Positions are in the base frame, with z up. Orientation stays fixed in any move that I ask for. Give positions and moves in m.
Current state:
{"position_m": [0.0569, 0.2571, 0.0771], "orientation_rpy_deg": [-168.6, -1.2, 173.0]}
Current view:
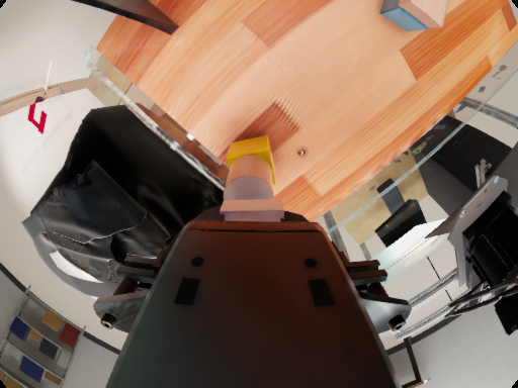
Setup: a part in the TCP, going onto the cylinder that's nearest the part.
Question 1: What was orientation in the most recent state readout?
[-168.6, -1.2, 173.0]
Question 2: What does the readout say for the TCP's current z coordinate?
0.0771
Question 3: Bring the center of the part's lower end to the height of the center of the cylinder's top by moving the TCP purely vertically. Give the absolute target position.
[0.0569, 0.2571, 0.0635]
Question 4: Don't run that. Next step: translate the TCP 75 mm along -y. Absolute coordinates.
[0.0569, 0.1821, 0.0771]
